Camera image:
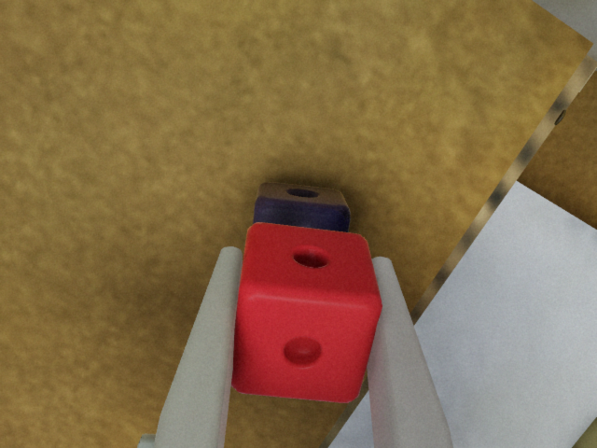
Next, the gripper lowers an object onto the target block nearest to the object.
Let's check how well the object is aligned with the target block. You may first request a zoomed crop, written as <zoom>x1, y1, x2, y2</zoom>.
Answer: <zoom>120, 100, 440, 420</zoom>
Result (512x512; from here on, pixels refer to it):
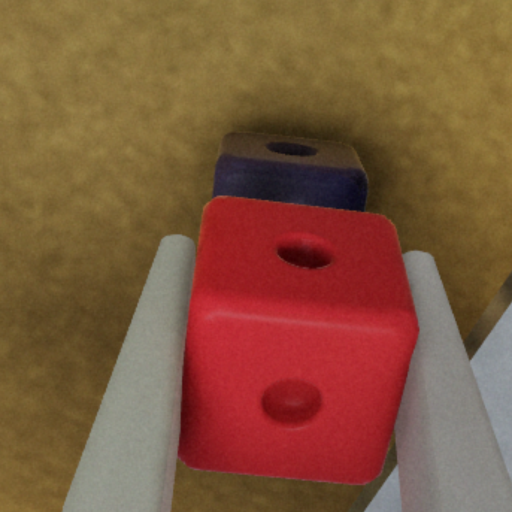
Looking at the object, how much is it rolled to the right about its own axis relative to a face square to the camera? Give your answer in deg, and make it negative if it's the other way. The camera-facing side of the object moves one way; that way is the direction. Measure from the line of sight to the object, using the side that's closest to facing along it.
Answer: 10
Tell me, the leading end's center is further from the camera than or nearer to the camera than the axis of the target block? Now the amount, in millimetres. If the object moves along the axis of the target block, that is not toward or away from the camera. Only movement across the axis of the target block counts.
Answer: Nearer, 5 mm
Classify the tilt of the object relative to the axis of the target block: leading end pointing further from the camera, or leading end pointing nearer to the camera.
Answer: Nearer
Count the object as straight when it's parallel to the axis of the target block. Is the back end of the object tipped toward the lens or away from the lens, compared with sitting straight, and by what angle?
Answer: Away from the lens, 12°
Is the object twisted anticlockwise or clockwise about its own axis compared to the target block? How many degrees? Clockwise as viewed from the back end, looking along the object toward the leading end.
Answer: Clockwise, 1°
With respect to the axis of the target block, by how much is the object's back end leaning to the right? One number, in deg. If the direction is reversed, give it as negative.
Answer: -1
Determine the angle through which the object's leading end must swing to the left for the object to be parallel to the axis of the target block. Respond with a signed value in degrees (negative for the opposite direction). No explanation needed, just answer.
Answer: 1
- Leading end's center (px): [288, 278]
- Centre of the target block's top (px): [284, 241]
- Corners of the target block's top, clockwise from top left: [217, 161], [368, 177], [348, 316], [203, 302]
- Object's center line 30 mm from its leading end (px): [291, 389]
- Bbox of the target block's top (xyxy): [203, 161, 368, 316]
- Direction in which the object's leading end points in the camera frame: [-0.01, -0.48, 0.88]
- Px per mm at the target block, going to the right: 4.5
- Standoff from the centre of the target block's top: 36 mm
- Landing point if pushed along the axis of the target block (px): [284, 219]
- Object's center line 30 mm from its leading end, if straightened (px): [293, 352]
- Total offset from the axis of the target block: 5 mm
